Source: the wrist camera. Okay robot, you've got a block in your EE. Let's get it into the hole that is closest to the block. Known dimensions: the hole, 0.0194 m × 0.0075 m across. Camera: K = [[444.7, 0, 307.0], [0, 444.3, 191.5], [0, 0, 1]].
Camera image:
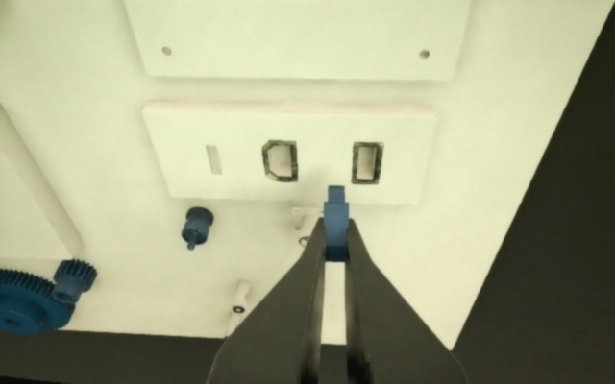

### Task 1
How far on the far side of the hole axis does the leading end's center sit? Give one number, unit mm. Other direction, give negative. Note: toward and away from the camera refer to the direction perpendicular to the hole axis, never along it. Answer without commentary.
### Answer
1.8

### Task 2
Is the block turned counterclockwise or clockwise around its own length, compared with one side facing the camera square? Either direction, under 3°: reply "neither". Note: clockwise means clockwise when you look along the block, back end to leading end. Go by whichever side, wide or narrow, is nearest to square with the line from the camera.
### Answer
neither
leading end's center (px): (335, 201)
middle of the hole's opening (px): (366, 164)
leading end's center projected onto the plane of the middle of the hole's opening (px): (336, 167)

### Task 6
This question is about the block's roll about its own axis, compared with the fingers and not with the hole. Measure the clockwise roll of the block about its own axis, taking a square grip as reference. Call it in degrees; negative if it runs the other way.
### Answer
0
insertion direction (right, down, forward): [0.07, -0.71, 0.70]
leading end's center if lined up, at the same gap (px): (367, 198)
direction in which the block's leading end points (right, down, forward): [0.05, -0.71, 0.70]
